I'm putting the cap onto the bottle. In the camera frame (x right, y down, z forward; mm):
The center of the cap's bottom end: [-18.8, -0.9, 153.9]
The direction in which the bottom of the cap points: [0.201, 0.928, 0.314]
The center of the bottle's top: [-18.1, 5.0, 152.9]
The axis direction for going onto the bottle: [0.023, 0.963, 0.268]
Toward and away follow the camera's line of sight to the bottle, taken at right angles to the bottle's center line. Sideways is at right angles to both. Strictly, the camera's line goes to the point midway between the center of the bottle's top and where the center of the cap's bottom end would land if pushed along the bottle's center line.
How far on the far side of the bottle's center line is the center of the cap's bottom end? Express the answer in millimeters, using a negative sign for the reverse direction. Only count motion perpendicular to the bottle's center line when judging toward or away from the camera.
2.7
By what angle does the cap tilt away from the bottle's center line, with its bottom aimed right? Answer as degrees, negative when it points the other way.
11
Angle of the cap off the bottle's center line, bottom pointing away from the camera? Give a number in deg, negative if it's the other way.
2
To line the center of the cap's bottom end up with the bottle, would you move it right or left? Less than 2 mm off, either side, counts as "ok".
ok
